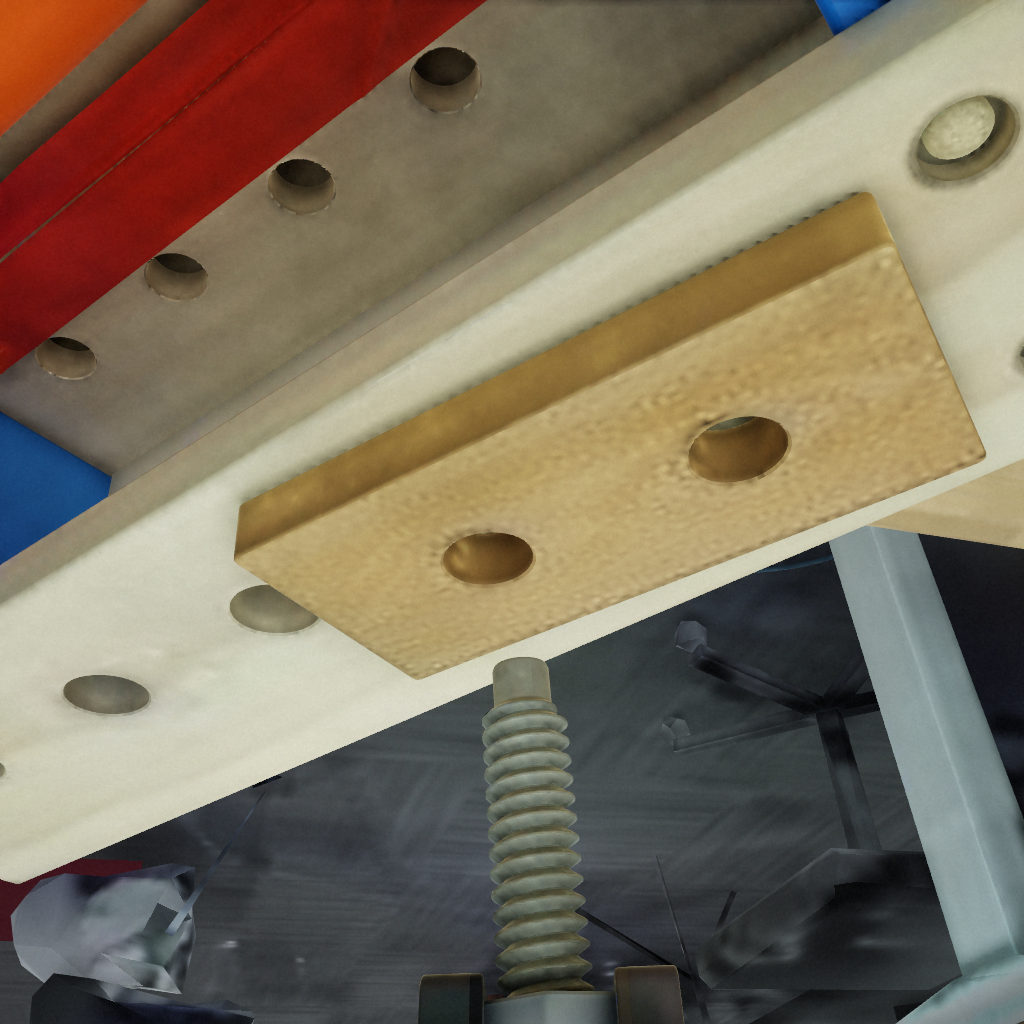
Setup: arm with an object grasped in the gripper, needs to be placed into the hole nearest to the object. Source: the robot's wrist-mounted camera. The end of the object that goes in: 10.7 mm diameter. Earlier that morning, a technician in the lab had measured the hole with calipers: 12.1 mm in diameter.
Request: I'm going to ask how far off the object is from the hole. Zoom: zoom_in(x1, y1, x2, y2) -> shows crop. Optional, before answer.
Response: zoom_in(110, 340, 720, 950)
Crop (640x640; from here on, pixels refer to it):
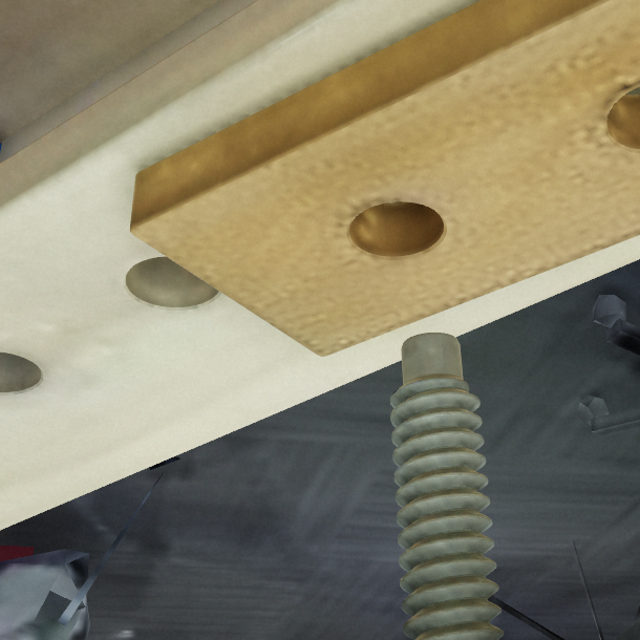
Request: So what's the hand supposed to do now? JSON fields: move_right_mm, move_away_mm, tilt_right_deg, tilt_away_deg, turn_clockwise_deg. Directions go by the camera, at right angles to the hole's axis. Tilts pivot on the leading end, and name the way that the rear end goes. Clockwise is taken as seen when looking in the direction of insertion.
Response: {"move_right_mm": -3.1, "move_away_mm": -5.9, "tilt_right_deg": 0, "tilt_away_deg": -6, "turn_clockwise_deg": 0}
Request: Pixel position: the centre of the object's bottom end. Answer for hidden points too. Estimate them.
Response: (430, 342)
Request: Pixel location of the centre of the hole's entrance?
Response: (397, 231)
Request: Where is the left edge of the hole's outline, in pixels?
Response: (349, 235)
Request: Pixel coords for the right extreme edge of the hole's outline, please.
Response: (444, 228)
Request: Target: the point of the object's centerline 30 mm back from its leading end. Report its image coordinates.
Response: (449, 589)
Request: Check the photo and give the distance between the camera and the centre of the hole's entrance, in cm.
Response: 14.8 cm
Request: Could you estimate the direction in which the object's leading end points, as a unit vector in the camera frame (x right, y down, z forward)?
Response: [-0.07, -0.85, 0.53]
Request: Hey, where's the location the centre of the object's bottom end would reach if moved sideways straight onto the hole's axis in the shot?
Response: (403, 320)
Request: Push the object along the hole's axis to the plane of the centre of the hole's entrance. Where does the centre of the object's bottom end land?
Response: (422, 255)
